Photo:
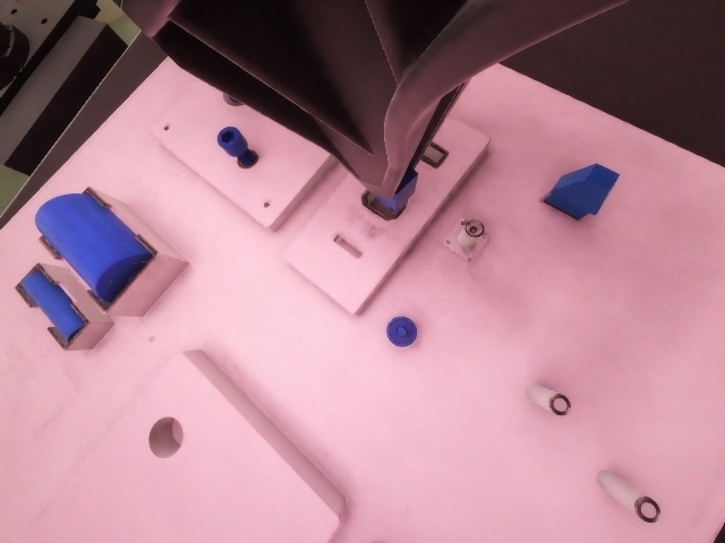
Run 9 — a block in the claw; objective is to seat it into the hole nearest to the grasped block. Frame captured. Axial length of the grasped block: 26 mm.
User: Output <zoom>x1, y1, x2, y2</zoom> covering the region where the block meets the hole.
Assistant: <zoom>330, 130, 450, 250</zoom>
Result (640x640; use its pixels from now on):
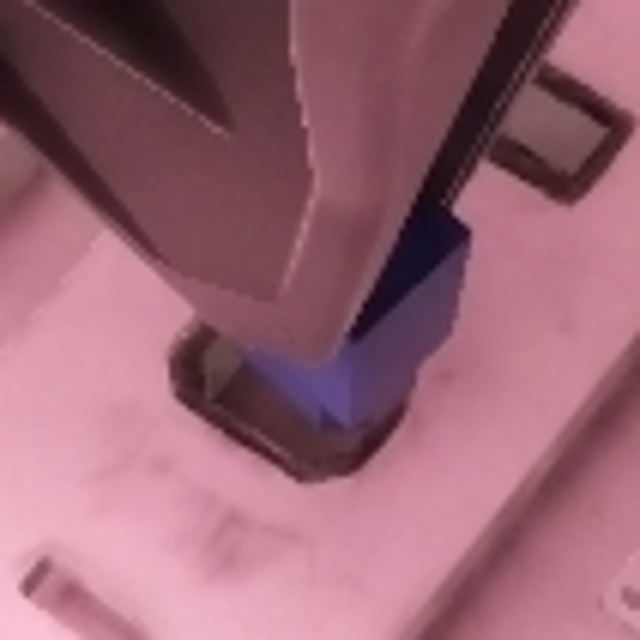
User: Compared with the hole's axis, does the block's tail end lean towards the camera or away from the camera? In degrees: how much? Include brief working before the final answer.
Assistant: If it were straight, the block would be seen about 28° from end-on
It's seen about 25° from end-on
Its tail end leans 28 - 25 = 3° towards the camera, so its bottom points away from the camera
Final answer: 3° towards
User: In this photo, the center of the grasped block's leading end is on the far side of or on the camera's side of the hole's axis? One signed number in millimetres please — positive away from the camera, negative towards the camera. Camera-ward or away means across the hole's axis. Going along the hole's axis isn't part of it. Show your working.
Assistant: Bottom at (312, 357), hole at (283, 390)
Gap along the axis ≈ 8.5 mm
Pushed straight in, it lands at (315, 400)
Its miss has a component of 13.1 px towards the camera
Scale that way ≈ 9.54 px/mm
Offset = 13.1 / 9.54 = 1.4 mm
Final answer: -1.4
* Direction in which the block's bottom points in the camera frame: [0.10, 0.17, 0.98]
